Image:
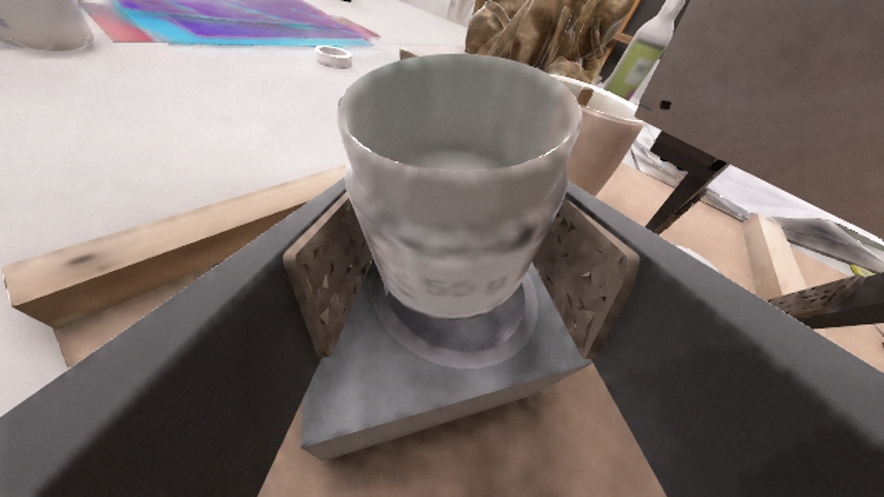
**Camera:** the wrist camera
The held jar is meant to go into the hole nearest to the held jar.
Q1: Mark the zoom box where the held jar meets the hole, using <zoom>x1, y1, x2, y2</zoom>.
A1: <zoom>170, 0, 580, 410</zoom>
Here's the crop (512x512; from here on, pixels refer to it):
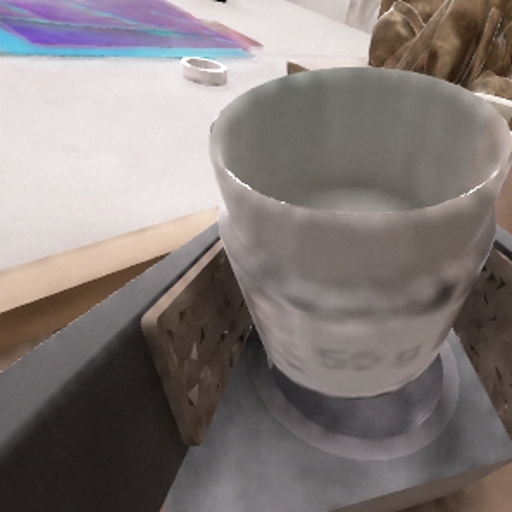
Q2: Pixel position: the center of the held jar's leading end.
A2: (351, 313)
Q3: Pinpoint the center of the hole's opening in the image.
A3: (358, 348)
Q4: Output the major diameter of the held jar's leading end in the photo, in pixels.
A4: 184 px
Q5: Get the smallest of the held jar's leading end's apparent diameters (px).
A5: 151 px
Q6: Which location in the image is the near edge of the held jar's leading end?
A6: (319, 397)
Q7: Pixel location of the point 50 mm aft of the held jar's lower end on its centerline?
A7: (359, 125)
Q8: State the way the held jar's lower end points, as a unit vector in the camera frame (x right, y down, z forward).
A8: [0.01, 0.58, 0.81]
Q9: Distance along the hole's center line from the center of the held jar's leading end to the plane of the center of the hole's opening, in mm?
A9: 10 mm
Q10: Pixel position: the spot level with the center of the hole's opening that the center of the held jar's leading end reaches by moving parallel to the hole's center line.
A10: (343, 335)
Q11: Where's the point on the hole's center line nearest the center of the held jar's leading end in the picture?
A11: (367, 327)
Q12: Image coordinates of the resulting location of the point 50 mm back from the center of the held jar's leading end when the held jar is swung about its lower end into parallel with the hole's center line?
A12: (423, 117)
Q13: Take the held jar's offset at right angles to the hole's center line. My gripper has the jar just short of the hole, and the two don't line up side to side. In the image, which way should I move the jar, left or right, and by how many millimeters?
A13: Right, 6 mm
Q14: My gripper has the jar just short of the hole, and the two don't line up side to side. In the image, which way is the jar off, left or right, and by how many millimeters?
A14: Left, 6 mm
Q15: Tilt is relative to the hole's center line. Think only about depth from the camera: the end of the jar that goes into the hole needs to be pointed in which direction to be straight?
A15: Toward the camera
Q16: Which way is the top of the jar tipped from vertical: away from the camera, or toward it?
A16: toward
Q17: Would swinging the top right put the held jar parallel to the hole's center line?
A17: yes
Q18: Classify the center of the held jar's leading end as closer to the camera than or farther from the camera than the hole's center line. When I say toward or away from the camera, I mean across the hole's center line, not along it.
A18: farther
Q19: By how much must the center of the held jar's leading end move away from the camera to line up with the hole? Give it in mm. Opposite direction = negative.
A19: -2
